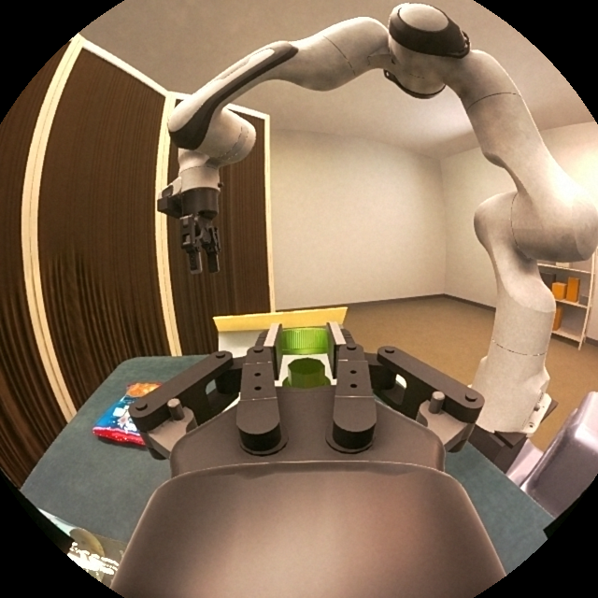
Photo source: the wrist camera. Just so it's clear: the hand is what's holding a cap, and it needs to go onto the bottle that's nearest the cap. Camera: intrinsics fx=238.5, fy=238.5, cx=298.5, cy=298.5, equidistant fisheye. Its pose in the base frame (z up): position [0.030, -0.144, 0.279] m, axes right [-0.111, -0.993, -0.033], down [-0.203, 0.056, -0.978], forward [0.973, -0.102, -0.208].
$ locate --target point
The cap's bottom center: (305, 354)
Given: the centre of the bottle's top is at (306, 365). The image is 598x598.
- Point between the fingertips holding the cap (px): (304, 340)
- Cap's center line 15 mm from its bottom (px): (304, 331)
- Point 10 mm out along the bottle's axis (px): (305, 351)
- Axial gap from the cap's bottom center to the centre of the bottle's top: 8.0 mm
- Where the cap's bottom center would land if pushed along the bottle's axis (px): (305, 365)
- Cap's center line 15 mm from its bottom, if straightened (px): (304, 332)
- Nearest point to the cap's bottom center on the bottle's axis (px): (305, 354)

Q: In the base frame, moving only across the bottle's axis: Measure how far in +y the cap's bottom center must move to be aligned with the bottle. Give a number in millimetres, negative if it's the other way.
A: -0.5

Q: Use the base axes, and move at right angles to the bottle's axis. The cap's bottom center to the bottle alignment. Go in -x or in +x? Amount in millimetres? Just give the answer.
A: -x, 0.1 mm

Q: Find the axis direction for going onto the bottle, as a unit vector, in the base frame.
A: [0.00, 0.00, -1.00]

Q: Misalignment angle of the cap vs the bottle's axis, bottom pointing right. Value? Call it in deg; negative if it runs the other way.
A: 0

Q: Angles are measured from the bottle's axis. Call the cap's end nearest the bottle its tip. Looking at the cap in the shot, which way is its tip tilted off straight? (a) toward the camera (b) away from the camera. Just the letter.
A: a

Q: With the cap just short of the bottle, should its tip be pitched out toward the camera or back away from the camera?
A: Back away from the camera

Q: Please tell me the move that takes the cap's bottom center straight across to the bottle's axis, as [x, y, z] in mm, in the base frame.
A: [-0.1, -0.5, 0.0]
